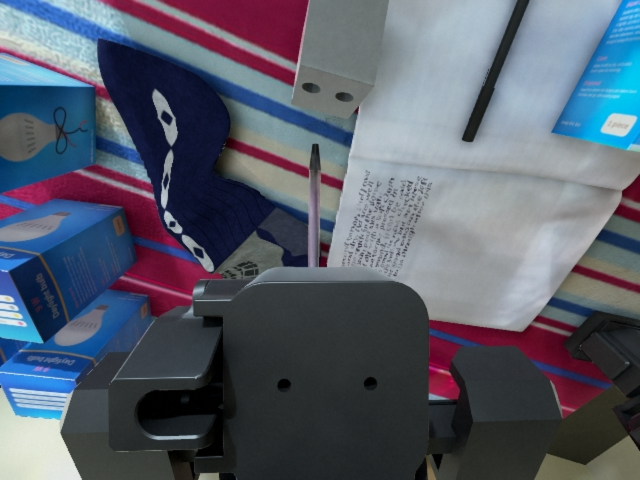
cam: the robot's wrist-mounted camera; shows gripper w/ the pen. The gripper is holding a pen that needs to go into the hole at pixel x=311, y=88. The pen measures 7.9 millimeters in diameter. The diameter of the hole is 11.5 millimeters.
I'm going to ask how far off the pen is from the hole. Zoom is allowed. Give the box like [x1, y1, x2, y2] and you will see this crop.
[230, 50, 390, 210]
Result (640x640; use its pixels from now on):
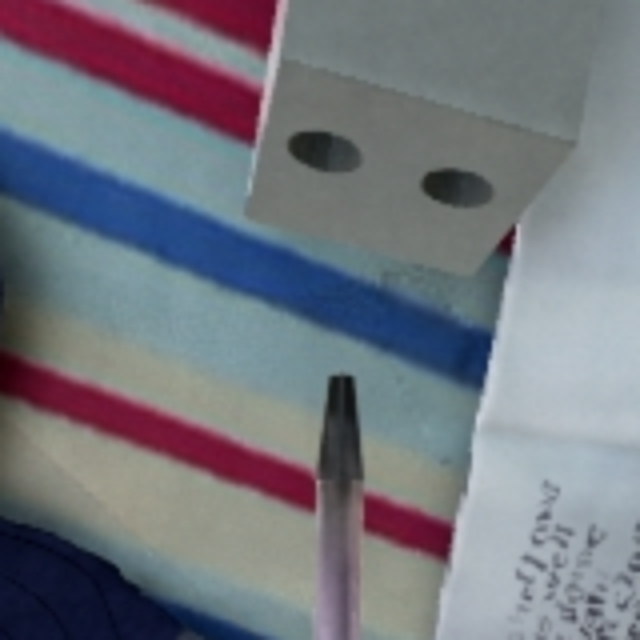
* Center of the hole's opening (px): [324, 152]
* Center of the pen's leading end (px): [341, 369]
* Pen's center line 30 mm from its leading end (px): [338, 563]
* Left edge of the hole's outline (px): [286, 144]
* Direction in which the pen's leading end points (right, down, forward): [0.02, -0.98, -0.20]
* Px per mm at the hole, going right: 6.7
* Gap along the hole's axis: 29 mm
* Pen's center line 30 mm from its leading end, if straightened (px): [310, 558]
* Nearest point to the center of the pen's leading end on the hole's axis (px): [293, 347]
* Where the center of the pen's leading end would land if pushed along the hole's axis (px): [372, 183]
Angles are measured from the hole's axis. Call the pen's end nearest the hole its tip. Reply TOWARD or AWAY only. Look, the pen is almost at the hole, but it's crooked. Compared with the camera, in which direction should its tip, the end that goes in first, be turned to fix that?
AWAY
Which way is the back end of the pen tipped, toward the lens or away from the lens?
Away from the lens
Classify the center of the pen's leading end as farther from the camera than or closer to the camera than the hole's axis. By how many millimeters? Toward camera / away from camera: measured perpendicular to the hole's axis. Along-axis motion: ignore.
Farther, 6 mm
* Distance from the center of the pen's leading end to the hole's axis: 10 mm
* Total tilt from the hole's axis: 12.9 deg
